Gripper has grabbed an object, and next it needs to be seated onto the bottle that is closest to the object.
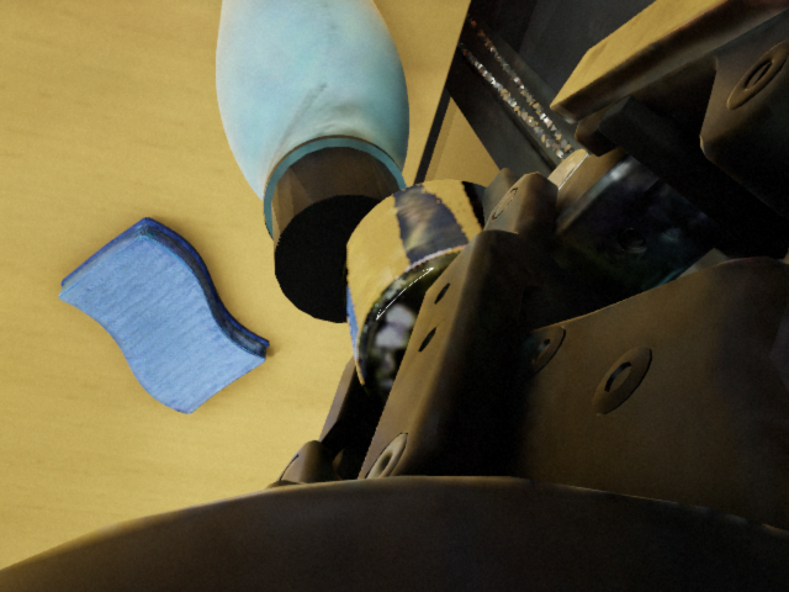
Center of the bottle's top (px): (348, 262)
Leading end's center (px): (438, 271)
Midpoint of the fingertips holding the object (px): (464, 295)
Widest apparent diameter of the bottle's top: 148 px
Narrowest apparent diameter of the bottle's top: 128 px
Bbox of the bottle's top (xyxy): [274, 194, 420, 323]
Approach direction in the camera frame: [-0.15, -0.51, 0.84]
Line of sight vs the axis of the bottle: 29°
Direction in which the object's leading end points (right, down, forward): [-0.15, -0.50, 0.85]
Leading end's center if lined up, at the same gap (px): (361, 323)
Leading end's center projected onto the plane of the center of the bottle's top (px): (416, 214)

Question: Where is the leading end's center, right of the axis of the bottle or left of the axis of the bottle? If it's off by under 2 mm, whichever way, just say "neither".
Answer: Right

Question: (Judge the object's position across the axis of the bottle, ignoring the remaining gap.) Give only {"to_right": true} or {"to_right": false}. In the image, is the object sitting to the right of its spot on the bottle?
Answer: {"to_right": true}

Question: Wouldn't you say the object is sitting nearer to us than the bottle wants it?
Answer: Yes

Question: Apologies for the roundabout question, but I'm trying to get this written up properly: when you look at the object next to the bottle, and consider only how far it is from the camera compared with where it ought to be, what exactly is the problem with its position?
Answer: It's too close to the camera

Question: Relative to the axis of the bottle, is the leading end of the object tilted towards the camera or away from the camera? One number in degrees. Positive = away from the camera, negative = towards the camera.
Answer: 1

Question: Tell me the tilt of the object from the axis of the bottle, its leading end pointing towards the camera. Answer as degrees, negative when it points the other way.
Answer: -1
